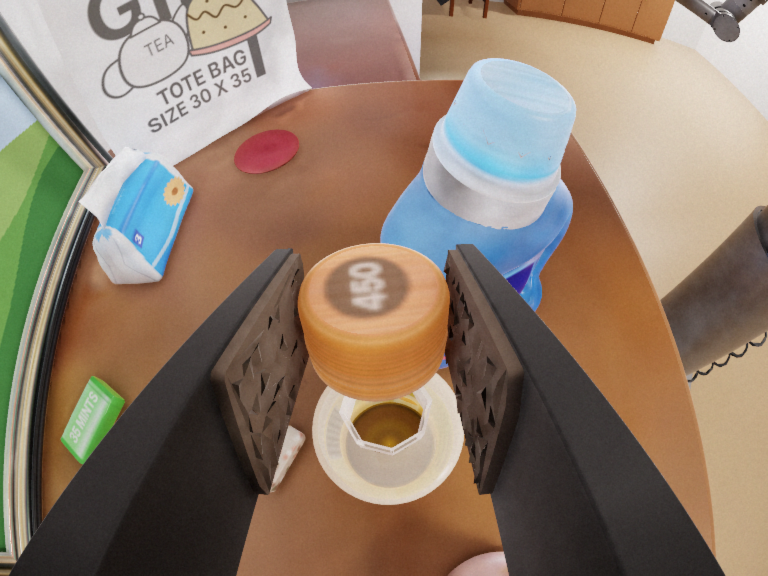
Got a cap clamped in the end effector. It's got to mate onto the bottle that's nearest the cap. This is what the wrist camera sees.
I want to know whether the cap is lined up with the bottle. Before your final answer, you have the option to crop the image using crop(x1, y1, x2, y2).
crop(250, 230, 500, 480)
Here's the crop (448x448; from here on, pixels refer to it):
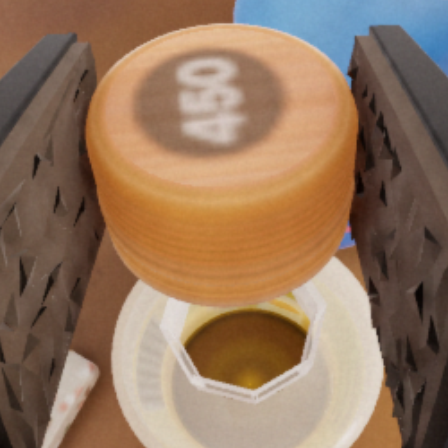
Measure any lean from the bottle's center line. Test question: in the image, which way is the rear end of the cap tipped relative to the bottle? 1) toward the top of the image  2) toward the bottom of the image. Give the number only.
1
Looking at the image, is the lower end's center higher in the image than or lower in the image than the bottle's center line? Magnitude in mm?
11.2 mm higher
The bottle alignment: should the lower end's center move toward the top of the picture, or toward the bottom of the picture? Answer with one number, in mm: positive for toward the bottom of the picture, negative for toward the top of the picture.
11.2
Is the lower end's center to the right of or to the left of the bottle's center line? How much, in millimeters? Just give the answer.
1.7 mm left
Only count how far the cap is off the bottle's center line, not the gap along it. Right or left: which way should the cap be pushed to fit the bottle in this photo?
It should be pushed to the right.
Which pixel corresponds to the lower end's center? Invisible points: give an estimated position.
[227, 203]
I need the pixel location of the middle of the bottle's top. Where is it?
[243, 317]
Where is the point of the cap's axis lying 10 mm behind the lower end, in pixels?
[223, 151]
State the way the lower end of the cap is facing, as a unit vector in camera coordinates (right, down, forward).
[0.04, 0.73, 0.68]
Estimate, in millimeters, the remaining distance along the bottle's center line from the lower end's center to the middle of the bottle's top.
Hard to tell from nearly end-on: roughly 18 to 30 mm. A look from the side would help.
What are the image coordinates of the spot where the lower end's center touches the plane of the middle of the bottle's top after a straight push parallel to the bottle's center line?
[233, 249]
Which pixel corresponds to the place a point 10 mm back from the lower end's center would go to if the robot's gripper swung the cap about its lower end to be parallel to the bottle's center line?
[224, 174]
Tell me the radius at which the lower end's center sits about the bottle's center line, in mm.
11.3
